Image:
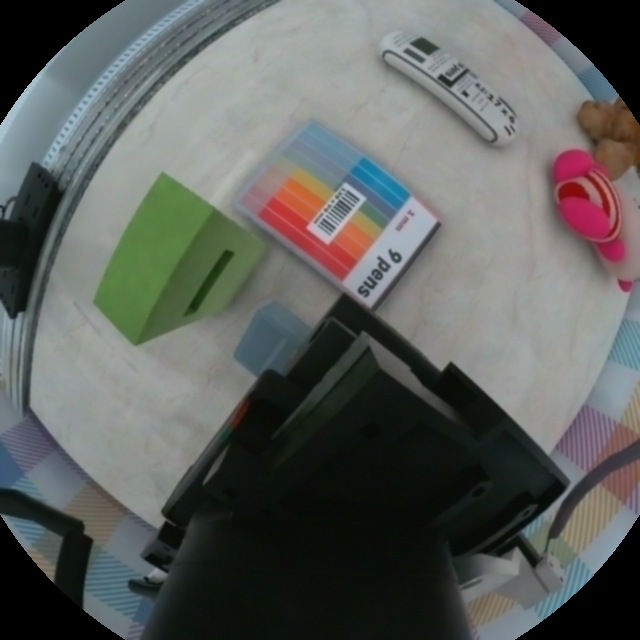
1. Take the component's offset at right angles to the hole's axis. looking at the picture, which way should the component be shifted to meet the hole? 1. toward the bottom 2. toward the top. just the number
2
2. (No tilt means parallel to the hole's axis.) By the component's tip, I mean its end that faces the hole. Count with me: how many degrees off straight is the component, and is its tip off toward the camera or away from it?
5.8 degrees, away from the camera.
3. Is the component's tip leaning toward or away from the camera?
It's leaning away from the camera.
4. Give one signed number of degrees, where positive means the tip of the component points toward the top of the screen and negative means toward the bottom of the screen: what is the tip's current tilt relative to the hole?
1.9
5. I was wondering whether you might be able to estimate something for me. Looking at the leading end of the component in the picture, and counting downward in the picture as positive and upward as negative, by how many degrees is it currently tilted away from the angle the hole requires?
-1.9°
